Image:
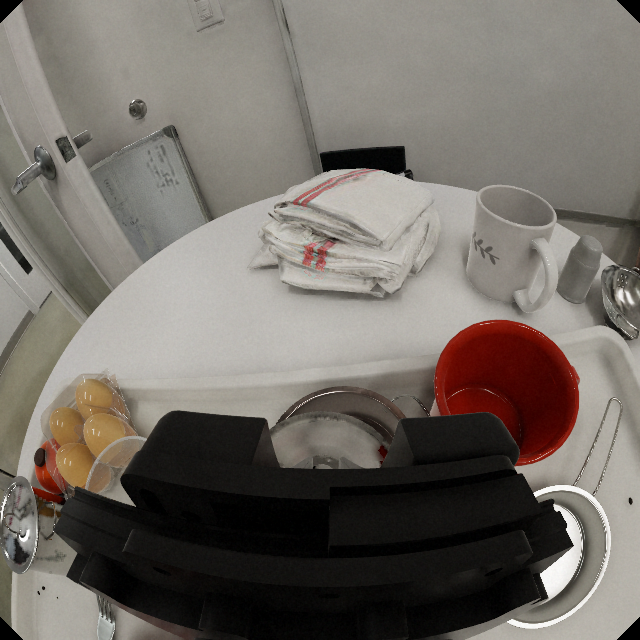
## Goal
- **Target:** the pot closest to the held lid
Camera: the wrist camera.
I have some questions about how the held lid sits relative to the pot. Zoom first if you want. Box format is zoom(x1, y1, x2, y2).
zoom(180, 300, 500, 620)
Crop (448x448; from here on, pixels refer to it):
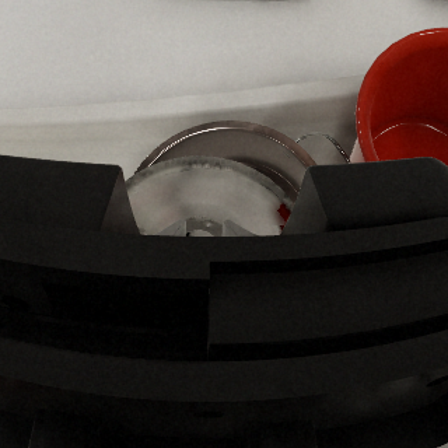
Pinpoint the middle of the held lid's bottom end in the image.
(198, 256)
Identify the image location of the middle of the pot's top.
(222, 216)
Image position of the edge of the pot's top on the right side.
(333, 205)
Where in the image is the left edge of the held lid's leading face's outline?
(86, 250)
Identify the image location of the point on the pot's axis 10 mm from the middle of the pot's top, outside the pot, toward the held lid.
(219, 211)
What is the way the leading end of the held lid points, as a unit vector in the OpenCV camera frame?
[0.01, 0.68, 0.73]
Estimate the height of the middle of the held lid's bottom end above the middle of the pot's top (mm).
15.2 mm
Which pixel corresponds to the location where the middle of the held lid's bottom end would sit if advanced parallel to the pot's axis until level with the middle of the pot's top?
(205, 261)
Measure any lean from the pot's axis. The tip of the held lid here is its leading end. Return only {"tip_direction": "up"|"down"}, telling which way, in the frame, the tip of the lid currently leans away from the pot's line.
{"tip_direction": "down"}
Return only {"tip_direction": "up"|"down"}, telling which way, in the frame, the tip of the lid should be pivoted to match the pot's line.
{"tip_direction": "up"}
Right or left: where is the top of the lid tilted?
right
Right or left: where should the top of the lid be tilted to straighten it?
left
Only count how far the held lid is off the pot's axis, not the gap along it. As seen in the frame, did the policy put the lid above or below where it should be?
Below
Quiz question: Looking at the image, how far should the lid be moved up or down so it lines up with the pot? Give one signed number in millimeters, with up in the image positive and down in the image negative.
+20.5 mm
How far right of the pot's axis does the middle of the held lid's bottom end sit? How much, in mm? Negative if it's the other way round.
-8.1
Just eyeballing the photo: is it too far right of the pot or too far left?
It's too far left.
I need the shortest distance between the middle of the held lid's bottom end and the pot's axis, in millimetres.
22.1 mm
